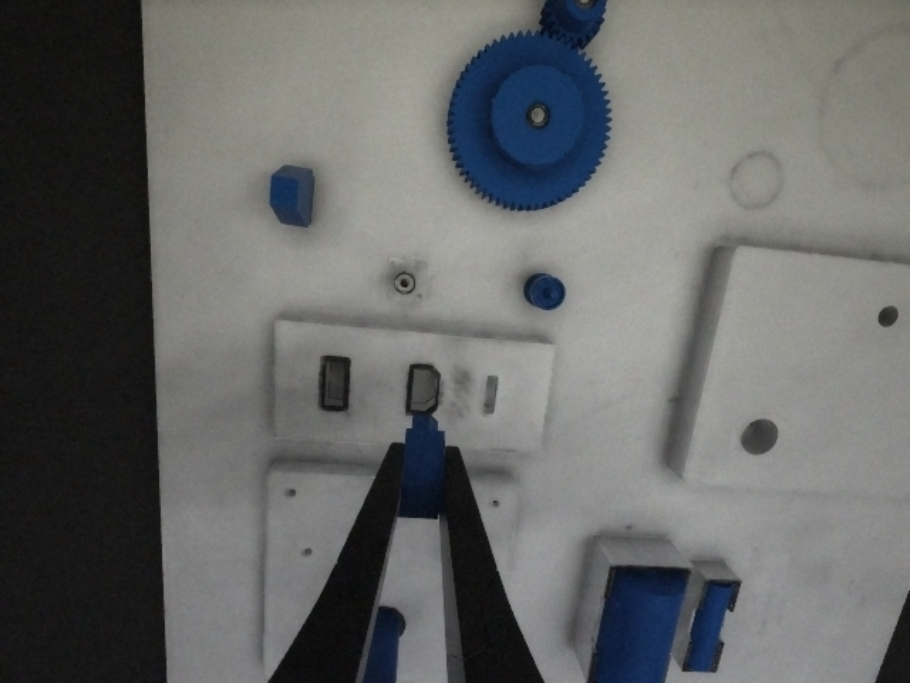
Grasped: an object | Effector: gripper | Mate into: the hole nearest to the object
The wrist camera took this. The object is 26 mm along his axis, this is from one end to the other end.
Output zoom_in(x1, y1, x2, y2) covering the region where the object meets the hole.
zoom_in(340, 310, 550, 520)
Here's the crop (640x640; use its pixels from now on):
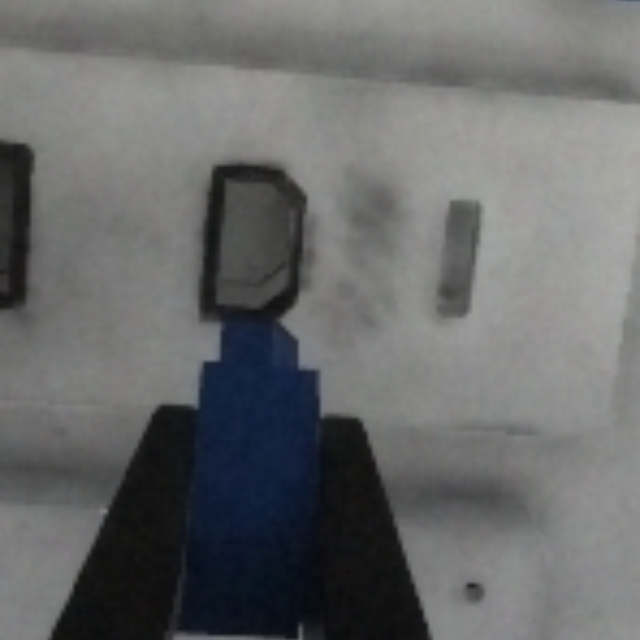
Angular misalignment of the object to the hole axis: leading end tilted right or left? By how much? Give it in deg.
Right, 2°
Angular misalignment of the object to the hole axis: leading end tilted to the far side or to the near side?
Near side
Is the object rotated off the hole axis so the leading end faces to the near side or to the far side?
Near side
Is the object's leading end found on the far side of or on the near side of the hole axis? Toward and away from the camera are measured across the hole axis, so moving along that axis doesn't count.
Far side
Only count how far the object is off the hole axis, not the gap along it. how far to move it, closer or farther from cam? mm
closer, 2.8 mm
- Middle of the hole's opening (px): (255, 246)
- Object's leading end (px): (255, 377)
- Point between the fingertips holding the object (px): (249, 425)
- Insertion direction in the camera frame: [-0.07, -0.22, 0.97]
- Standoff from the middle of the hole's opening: 37.0 mm
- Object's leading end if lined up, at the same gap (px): (256, 354)
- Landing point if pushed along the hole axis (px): (255, 265)
